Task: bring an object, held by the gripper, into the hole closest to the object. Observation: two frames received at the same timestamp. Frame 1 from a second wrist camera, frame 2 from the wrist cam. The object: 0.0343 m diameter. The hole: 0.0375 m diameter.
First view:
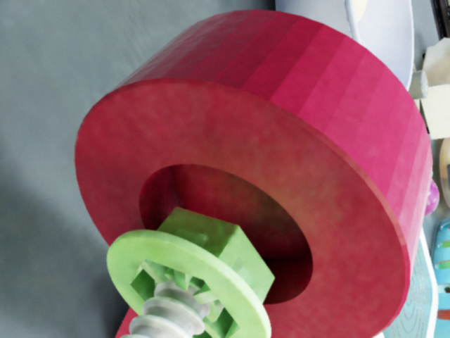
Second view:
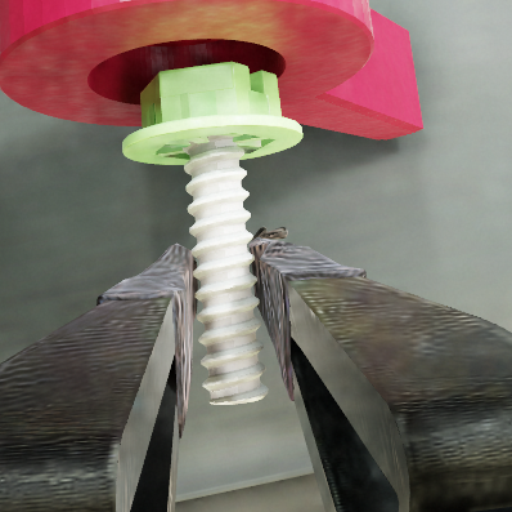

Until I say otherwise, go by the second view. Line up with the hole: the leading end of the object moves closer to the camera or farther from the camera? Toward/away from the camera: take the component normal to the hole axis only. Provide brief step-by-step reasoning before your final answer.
The second view: leading end at (207, 82), hole at (187, 76)
The first view: leading end at (214, 255), hole at (220, 240)
Let g be the gap along the axis, d the offset away from the second view's camera, and s the offset to the right in the second view
s ≈ 3.6 mm
In the second view it looks 1.5 mm out along the axis: 0.95 g + 0.32 d = 1.5
In the first view it looks 0.5 mm across the axis (right is positive): -0.69 d + 0.72 s = 0.5
Solving: g = 0.6 mm, d = 3.0 mm
Final answer: closer
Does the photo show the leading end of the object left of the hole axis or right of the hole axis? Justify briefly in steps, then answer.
Leading end at (207, 82), hole at (187, 76)
Gap along the axis ≈ 0.6 mm
Pushed straight in, it lands at (207, 80)
Its miss has a component of 18.9 px right
Scale that way ≈ 5.22 px/mm
Offset = 18.9 / 5.22 = 3.6 mm
Final answer: right
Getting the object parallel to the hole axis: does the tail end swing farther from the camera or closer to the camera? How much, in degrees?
2° closer
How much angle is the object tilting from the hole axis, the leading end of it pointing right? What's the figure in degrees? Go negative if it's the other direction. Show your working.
Leading end at (207, 82)
50 mm back along its center line: (231, 346)
If it were straight, that would be at (233, 346)
The difference has a component of 1.7 px left
At about 5.48 px/mm, that's 1.7 / 5.48 = 0.3 mm
Its tail end leans asin(0.3 / 50) = 0° that way
Final answer: 0
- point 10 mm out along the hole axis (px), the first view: (196, 279)
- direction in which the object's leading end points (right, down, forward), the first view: [0.45, -0.60, 0.66]
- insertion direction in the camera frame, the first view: [0.42, -0.60, 0.68]
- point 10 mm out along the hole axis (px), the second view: (192, 127)
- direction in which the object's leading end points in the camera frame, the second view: [-0.09, -0.98, 0.15]
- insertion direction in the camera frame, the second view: [-0.10, -0.98, 0.18]
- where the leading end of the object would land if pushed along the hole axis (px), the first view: (215, 253)
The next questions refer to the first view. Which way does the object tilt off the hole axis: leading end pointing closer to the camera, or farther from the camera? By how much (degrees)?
1° closer
